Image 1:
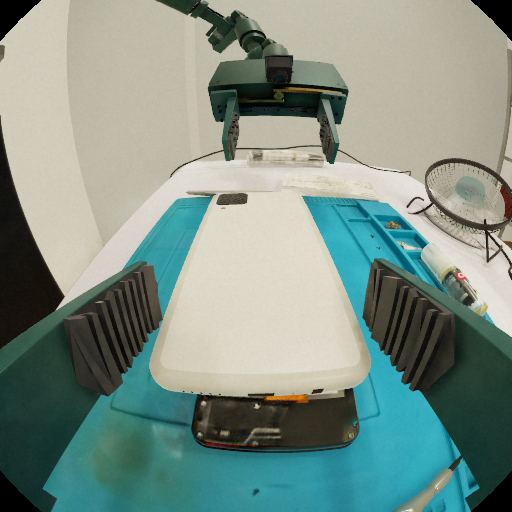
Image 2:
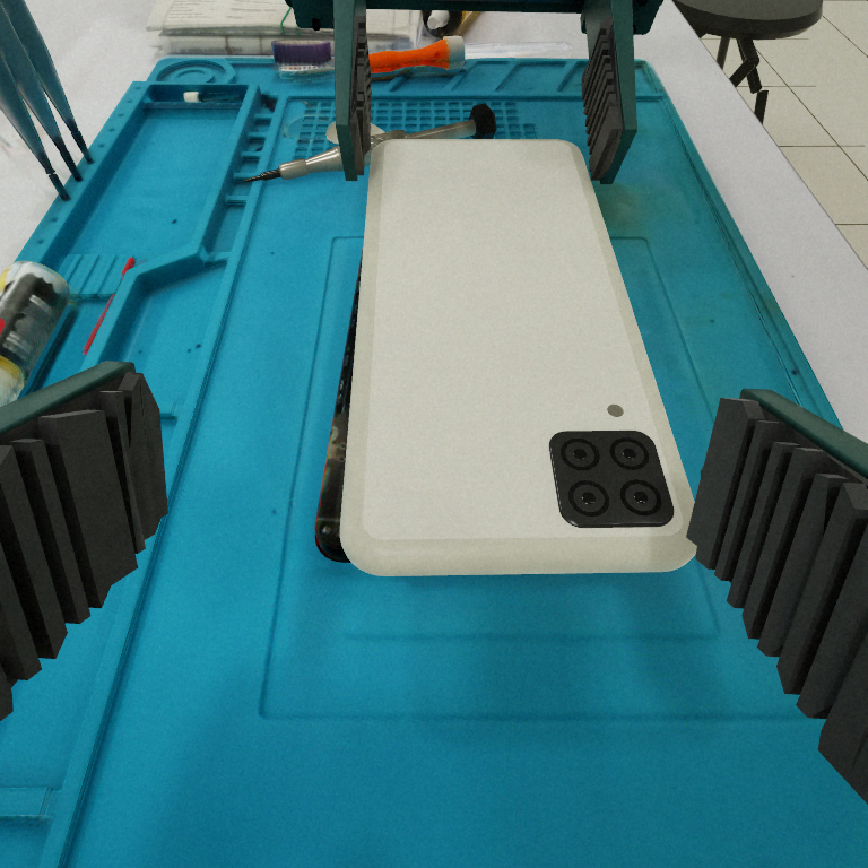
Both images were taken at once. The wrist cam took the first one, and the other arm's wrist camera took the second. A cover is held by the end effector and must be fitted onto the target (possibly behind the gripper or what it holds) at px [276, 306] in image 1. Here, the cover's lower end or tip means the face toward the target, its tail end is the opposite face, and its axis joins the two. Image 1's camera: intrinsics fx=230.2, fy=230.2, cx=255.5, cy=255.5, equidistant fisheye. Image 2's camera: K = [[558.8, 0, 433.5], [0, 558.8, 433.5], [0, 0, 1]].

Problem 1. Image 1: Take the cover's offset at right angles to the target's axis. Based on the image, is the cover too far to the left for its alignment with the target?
Yes

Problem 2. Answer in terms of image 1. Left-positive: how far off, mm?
11.6 mm

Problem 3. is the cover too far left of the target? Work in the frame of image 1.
yes

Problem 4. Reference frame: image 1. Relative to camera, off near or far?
Far

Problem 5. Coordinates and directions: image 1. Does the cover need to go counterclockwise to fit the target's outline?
No
